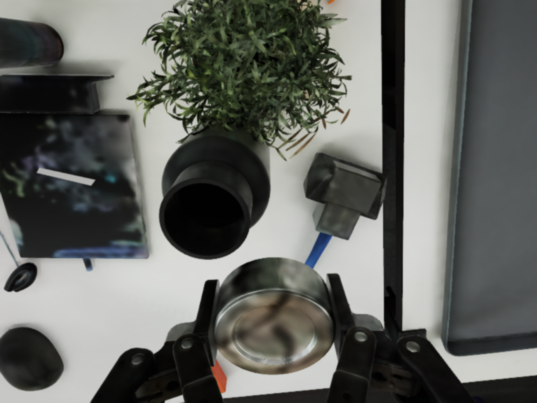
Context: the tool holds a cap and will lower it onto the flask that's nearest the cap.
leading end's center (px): (273, 300)
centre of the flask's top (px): (204, 220)
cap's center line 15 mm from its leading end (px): (274, 323)
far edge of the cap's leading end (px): (265, 338)
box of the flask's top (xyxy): [159, 178, 250, 259]
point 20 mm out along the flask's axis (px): (197, 239)
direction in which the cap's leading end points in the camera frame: [-0.01, -0.48, 0.88]
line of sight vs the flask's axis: 28°
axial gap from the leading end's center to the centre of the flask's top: 23.8 mm
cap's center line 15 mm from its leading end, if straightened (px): (274, 321)
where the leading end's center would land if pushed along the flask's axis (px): (272, 273)
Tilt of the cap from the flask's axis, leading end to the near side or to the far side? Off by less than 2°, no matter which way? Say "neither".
near side
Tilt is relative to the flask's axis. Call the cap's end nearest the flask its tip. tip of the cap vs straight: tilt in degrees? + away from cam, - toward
-5°
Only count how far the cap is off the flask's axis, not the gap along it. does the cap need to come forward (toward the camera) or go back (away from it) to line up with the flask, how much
forward, 28.3 mm
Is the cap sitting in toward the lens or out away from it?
out
